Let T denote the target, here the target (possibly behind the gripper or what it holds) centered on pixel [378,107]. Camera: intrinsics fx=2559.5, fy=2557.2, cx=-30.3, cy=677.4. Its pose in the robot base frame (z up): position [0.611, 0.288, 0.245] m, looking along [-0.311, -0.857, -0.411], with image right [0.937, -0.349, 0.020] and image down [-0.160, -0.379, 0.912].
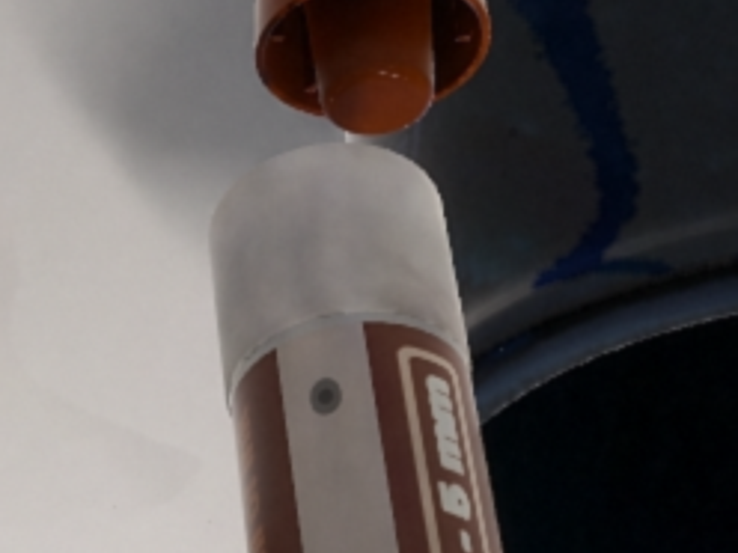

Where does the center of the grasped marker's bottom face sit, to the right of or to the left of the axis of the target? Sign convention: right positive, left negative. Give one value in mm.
-5.0
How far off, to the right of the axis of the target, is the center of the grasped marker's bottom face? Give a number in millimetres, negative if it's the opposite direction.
-5.0
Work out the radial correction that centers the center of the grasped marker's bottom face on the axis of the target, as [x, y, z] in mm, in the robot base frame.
[4.5, -3.5, 0.0]
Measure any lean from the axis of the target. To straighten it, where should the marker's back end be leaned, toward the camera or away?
It should be leaned away from the camera.
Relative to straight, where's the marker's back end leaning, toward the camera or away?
It's leaning toward the camera.
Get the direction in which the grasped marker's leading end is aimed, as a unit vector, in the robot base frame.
[-0.07, -0.13, -0.99]
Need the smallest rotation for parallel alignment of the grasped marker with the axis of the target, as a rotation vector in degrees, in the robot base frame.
[7, -4, 0]
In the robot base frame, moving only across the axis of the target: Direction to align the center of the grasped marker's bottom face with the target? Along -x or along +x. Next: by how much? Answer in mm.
+x, 4.5 mm
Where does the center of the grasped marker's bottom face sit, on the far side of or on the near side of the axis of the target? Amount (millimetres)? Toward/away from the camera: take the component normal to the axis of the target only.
near side, 2.7 mm
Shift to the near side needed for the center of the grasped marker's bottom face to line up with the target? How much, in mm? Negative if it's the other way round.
-2.7
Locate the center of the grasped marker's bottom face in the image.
[323, 223]
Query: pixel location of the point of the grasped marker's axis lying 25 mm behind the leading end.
[363, 486]
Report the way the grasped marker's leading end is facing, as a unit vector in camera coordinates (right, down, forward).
[-0.04, -0.84, 0.54]
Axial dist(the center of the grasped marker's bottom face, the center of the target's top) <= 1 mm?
no
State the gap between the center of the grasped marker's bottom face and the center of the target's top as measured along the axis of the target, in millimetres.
12.0 mm
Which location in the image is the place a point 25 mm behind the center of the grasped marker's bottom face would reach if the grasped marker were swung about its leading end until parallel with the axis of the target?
[350, 513]
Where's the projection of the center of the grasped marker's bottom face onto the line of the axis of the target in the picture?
[391, 235]
